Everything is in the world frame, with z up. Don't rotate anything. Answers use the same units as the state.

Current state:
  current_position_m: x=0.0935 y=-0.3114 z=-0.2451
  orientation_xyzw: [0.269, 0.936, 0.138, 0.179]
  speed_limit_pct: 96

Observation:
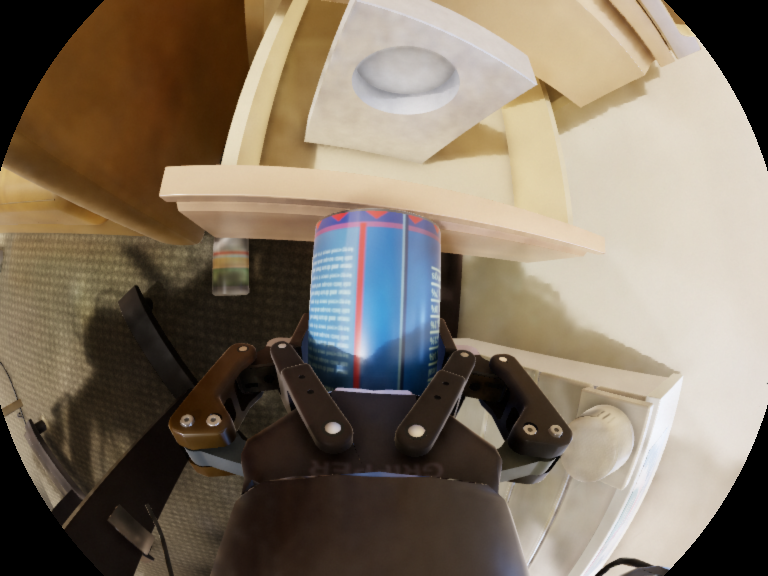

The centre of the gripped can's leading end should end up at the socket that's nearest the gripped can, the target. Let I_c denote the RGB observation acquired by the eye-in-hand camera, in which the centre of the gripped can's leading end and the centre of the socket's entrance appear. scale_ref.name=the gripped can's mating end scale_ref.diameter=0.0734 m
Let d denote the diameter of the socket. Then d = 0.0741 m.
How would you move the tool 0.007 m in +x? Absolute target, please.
x=0.1005 y=-0.3114 z=-0.2451
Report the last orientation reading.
[0.269, 0.936, 0.138, 0.179]
